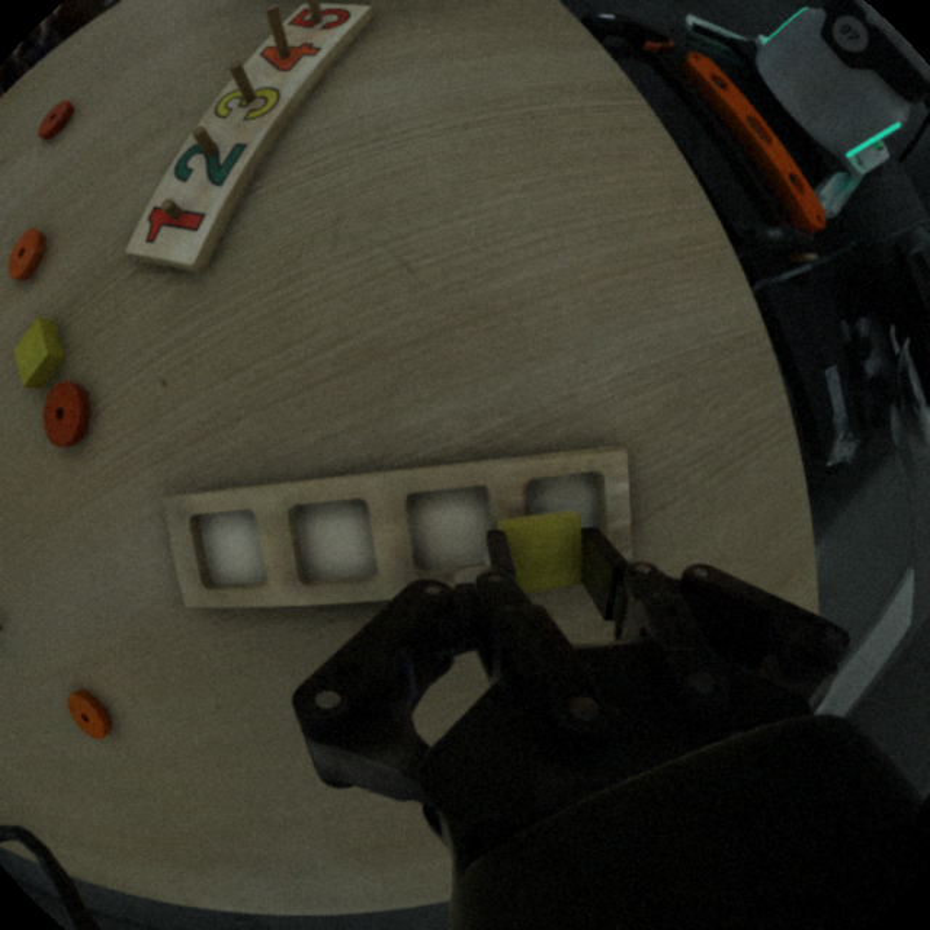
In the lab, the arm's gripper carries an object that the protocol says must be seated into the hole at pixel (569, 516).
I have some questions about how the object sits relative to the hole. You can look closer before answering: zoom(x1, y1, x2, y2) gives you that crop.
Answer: zoom(430, 430, 670, 670)
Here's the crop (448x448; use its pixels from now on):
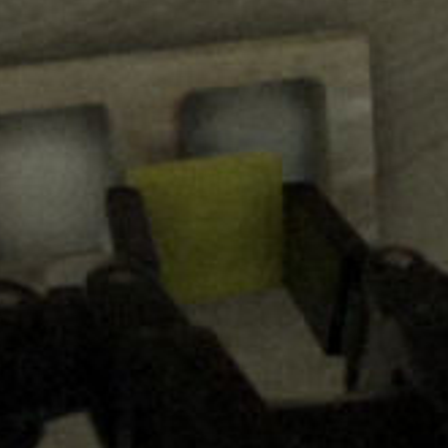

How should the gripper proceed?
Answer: Swing the object's tail end 3 deg right and 3 deg up in the image, pivoting on its leading end. Move the object 14.7 mm right and 12.3 mm up in the image. Then push it straight in.

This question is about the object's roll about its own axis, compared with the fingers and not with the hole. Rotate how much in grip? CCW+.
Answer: -6°

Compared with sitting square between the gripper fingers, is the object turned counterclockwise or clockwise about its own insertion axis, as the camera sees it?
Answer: Counterclockwise
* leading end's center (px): (203, 221)
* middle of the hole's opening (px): (259, 160)
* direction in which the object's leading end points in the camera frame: [-0.04, -0.10, 0.99]
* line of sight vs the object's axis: 21 deg
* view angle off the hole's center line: 21 deg
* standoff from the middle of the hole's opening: 5.5 mm
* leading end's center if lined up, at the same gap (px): (267, 164)
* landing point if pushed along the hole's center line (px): (197, 215)
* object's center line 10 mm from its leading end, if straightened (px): (215, 232)
